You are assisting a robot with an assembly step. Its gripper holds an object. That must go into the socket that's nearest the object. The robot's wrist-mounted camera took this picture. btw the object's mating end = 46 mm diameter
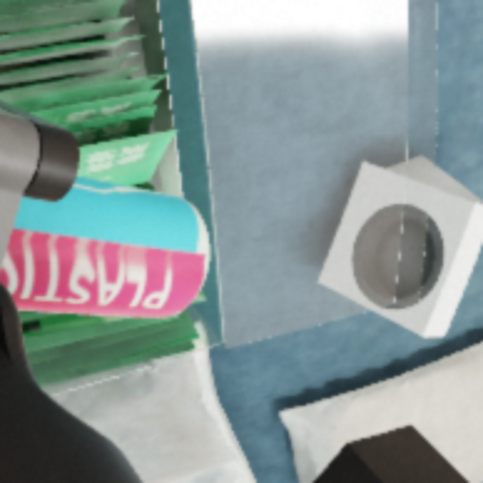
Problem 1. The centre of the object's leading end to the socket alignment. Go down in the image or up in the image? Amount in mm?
16.3 mm up
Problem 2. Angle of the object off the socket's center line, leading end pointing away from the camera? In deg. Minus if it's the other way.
0
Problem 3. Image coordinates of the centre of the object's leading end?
[168, 256]
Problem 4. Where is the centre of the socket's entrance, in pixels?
[396, 256]
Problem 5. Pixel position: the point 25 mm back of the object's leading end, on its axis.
[117, 250]
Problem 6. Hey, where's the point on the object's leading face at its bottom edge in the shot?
[158, 315]
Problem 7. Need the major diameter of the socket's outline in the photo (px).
86
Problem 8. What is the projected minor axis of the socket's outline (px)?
74
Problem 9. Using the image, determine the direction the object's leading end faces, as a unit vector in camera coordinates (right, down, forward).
[0.77, 0.19, 0.61]
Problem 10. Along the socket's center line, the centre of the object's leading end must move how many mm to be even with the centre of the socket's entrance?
Unclear at this size: probably 181 to 224 mm. A closer look would help.
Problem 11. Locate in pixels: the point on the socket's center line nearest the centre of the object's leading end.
[163, 212]
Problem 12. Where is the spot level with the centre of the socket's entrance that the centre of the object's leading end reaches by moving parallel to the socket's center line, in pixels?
[401, 285]
